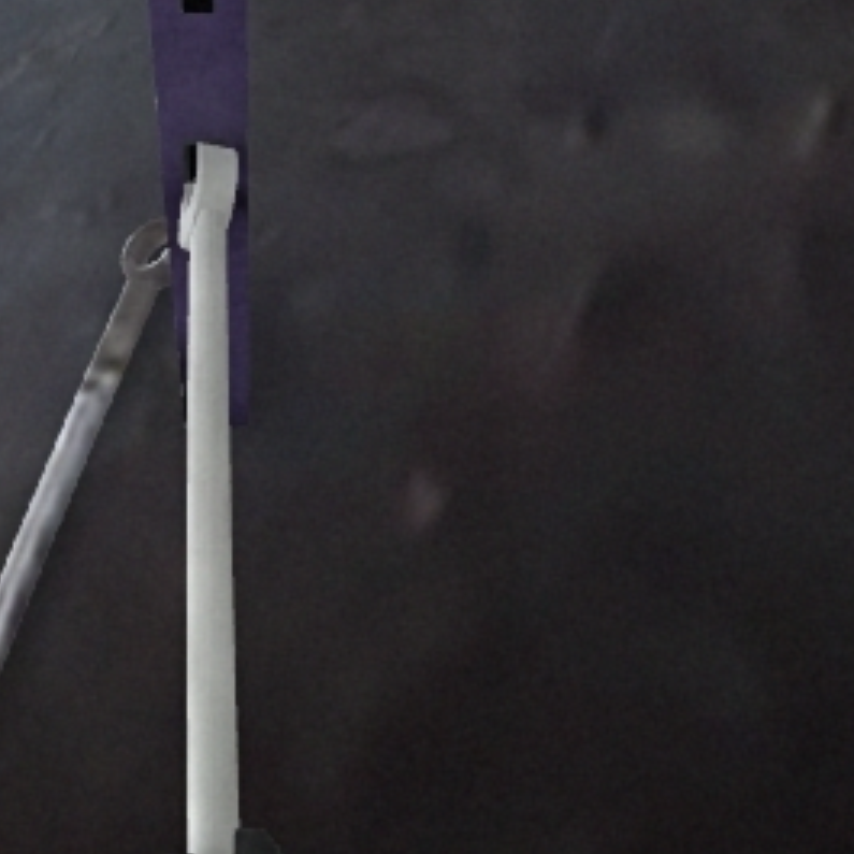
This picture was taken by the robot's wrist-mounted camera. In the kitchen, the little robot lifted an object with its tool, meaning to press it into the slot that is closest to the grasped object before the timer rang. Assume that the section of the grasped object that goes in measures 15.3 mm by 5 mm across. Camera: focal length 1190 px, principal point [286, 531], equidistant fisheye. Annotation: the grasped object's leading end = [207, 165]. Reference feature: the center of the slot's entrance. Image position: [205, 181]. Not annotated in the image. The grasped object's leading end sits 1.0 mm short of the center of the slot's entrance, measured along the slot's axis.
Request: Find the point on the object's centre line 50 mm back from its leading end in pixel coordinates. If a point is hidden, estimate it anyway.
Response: [208, 429]
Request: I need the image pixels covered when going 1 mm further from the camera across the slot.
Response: 4.5
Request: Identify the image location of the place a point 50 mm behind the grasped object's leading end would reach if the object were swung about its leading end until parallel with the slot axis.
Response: [211, 462]
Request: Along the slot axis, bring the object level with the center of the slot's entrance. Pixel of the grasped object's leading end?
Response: [207, 160]
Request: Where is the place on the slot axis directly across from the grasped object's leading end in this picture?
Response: [205, 186]
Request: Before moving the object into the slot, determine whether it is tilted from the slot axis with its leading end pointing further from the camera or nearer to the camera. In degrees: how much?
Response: further, 8°
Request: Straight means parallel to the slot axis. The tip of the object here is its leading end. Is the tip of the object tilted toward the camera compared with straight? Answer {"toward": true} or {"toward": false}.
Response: {"toward": false}
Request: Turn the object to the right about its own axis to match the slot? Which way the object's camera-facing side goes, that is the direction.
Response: no
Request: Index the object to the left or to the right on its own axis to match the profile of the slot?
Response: left
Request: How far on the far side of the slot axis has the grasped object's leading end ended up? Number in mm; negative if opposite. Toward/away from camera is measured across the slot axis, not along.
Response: -4.5
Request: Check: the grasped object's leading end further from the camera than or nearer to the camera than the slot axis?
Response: nearer
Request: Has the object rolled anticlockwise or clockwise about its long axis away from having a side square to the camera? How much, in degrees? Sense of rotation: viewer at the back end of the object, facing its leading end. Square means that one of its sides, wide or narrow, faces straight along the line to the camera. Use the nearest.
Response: clockwise, 14°
